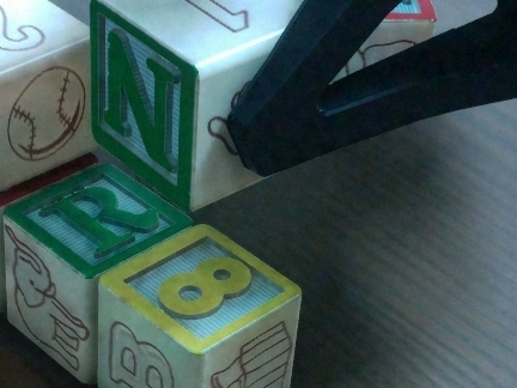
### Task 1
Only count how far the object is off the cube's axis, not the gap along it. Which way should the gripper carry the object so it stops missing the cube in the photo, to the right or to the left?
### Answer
It should carry it to the right.

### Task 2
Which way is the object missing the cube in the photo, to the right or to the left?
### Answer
It's missing it to the left.

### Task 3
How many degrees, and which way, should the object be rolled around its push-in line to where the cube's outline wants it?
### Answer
4° counterclockwise.

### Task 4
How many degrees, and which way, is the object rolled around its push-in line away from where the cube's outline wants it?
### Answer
4° clockwise.

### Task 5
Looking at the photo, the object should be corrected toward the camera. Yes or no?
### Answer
No

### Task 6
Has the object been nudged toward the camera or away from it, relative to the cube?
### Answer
Toward it

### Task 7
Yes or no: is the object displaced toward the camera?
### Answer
Yes
